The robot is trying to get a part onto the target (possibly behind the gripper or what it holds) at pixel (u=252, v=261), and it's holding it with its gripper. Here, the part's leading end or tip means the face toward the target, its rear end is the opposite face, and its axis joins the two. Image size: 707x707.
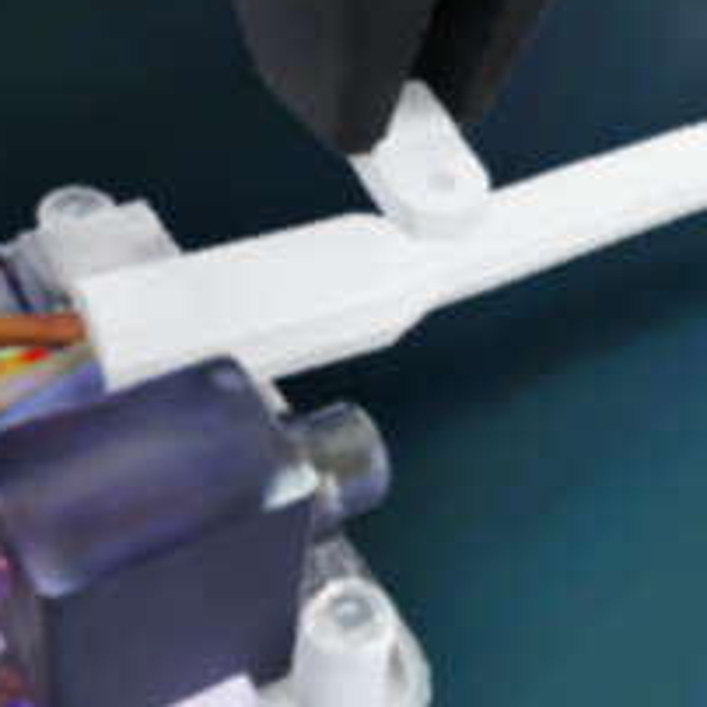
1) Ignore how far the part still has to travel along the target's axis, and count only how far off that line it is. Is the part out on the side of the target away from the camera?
Yes

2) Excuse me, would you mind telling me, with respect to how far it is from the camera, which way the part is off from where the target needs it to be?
Too far from the camera

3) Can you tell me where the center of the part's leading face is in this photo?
(394, 151)

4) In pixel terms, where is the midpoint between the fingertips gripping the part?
(370, 106)

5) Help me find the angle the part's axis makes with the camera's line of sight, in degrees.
50 deg

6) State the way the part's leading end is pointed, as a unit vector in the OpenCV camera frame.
[-0.17, 0.68, 0.72]

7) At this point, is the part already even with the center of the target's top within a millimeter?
No

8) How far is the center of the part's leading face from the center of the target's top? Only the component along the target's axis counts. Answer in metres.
0.010 m

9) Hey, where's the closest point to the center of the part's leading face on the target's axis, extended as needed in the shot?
(258, 165)

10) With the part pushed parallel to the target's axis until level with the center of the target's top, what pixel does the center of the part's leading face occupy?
(380, 245)
